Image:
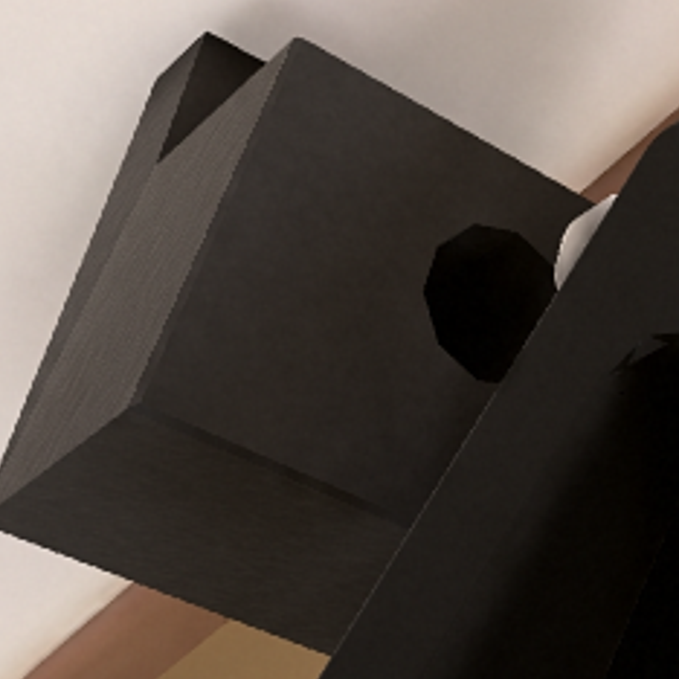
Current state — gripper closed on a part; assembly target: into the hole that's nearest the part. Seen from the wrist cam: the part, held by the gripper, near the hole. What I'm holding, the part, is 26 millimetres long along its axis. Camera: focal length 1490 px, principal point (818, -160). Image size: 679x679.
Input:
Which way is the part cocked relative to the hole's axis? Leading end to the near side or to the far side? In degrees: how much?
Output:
Far side, 2.0°
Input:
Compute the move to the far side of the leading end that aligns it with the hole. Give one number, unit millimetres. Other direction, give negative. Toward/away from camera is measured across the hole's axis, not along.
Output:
7.4
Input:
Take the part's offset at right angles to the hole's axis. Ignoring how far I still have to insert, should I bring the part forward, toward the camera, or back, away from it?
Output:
I should bring it back.
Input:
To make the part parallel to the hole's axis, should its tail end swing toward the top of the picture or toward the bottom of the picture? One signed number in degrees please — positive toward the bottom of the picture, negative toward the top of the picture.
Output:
-1.2
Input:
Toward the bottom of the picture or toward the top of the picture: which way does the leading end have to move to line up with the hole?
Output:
Up
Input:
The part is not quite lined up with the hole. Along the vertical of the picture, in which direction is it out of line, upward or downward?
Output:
Downward
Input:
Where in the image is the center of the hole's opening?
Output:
(498, 303)
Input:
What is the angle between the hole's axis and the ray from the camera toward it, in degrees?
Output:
39.2°
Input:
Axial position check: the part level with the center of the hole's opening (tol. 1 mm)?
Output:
No
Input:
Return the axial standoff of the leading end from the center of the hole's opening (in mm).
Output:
16.1 mm
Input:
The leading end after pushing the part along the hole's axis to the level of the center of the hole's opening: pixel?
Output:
(429, 378)
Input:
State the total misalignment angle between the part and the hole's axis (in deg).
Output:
2.4°
